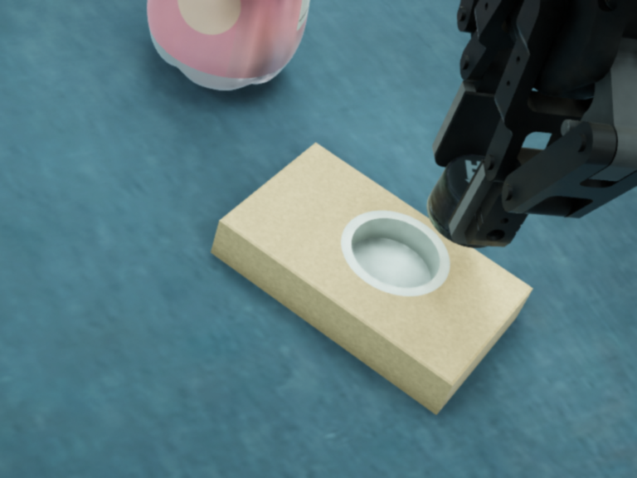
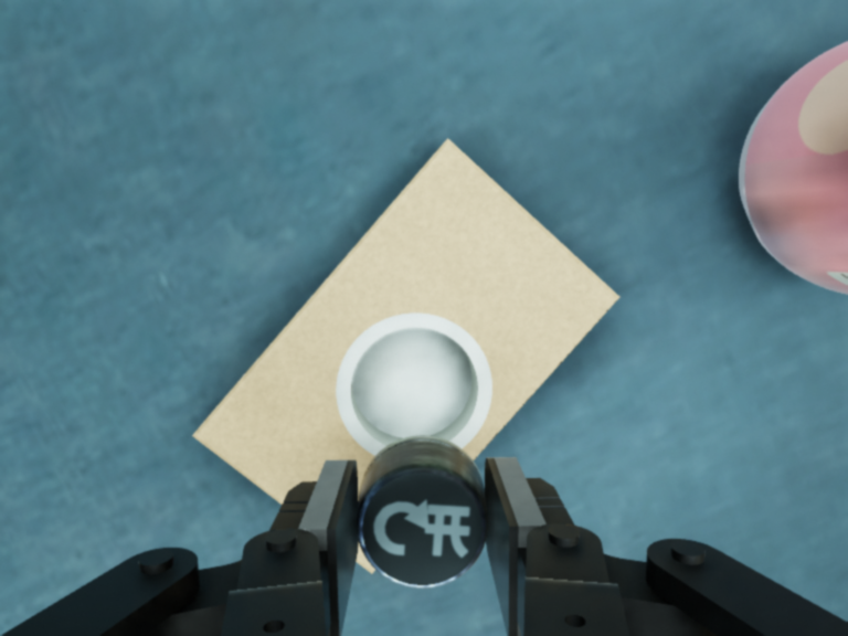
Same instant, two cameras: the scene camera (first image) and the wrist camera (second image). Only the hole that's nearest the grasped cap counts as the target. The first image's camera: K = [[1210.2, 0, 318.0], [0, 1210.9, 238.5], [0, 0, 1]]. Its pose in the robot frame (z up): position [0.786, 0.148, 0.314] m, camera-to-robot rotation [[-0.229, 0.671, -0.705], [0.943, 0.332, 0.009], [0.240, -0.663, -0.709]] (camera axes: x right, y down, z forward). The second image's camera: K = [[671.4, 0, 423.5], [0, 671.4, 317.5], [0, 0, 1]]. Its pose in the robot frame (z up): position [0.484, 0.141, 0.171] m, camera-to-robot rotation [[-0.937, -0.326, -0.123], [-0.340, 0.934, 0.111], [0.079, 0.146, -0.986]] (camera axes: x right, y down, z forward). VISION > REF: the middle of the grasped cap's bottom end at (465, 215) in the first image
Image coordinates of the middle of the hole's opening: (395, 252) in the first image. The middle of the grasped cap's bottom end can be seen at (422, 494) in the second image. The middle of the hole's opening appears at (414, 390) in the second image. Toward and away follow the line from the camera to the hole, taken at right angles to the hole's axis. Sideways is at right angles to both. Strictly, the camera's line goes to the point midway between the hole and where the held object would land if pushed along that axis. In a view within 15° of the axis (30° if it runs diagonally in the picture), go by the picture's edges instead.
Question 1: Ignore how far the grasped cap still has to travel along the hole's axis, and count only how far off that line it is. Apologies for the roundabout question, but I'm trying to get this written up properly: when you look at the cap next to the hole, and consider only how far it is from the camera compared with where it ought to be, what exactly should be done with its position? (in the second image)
Move it closer to the camera

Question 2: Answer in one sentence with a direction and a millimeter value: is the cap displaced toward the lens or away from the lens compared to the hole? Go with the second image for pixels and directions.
It is displaced 20.1 mm away from the lens.

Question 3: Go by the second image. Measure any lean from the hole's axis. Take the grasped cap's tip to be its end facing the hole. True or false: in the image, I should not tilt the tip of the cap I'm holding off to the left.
False

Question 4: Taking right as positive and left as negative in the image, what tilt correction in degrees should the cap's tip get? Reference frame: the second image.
-5°
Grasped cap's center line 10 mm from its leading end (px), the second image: (422, 511)
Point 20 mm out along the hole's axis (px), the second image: (420, 410)
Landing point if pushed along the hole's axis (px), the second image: (415, 461)
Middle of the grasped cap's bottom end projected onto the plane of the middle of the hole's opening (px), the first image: (446, 255)

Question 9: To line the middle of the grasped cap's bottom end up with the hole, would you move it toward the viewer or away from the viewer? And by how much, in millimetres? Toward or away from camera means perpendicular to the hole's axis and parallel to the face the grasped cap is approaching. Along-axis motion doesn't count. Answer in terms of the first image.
9.6 mm toward
